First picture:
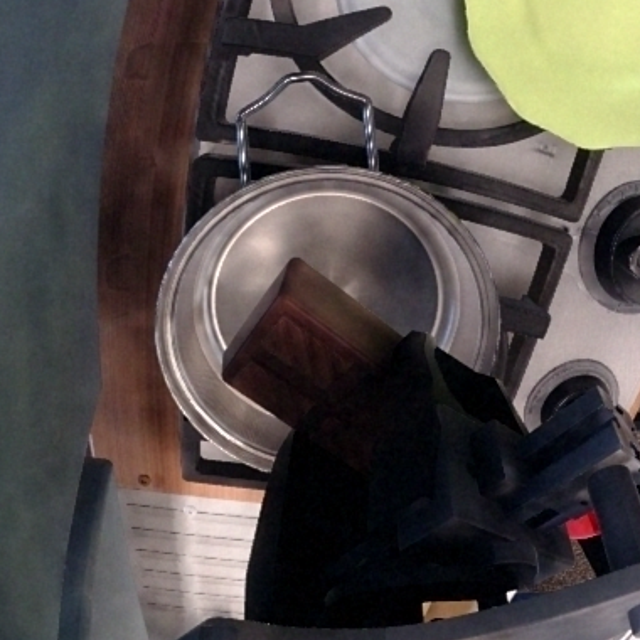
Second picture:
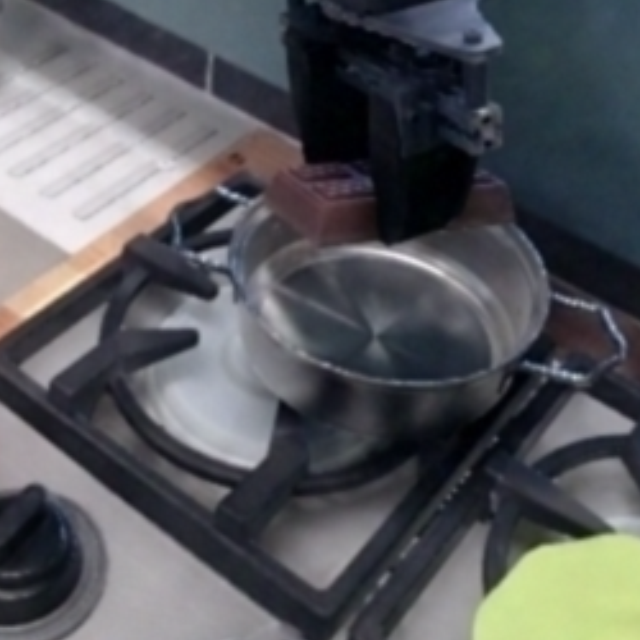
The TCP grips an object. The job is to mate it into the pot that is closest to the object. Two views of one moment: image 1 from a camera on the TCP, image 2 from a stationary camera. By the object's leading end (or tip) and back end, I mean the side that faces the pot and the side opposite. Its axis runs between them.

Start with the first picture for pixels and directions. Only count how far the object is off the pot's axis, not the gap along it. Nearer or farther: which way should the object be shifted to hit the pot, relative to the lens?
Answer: Nearer
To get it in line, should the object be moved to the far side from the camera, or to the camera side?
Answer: To the camera side, 1 mm.
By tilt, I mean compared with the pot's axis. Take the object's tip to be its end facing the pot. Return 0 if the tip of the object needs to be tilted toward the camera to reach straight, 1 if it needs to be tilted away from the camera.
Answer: 1
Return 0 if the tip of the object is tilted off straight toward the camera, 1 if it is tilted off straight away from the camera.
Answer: 0
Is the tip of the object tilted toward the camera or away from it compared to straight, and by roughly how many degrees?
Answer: Toward the camera, 5°
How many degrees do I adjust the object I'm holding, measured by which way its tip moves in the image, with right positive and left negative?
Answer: -16°
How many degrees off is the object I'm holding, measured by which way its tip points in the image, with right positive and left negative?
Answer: 16°
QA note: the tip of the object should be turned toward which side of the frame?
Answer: Left
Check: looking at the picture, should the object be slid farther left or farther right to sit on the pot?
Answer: Farther left
